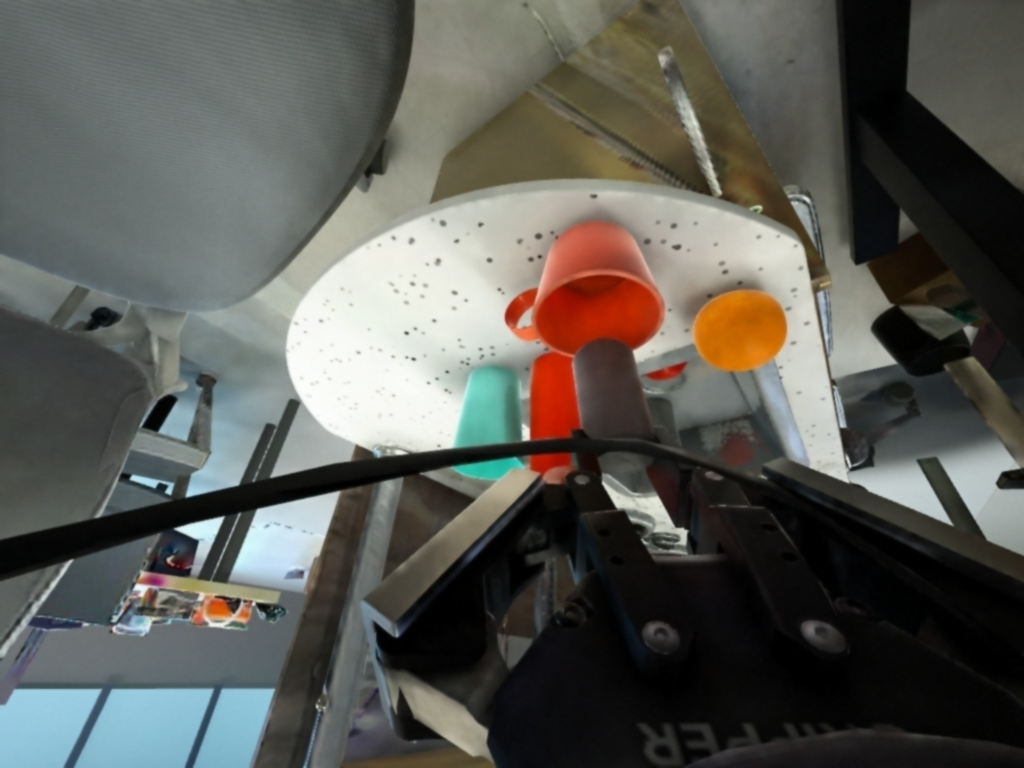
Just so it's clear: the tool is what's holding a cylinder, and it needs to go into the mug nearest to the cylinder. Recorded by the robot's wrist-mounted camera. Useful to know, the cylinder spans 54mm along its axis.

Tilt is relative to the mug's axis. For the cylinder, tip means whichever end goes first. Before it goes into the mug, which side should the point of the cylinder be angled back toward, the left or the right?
It should be angled back toward the right.
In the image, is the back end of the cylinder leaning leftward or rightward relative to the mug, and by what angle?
Rightward, 5°
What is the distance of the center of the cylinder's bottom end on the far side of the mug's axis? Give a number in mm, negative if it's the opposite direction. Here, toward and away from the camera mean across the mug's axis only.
12.4
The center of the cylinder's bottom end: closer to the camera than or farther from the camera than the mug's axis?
farther
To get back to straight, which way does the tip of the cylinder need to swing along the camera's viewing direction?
Toward the camera
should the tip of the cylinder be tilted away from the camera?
no
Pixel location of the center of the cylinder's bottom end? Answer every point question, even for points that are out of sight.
(601, 354)
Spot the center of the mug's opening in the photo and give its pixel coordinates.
(596, 320)
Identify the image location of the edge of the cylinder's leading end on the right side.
(629, 350)
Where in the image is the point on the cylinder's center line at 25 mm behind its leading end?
(610, 399)
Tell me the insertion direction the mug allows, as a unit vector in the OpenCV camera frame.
[0.06, -0.83, 0.56]
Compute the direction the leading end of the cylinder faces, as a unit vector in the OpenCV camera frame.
[-0.02, -0.79, 0.61]
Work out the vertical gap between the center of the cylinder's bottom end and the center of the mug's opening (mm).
9.6
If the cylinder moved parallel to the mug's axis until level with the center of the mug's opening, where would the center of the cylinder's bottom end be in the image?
(600, 338)
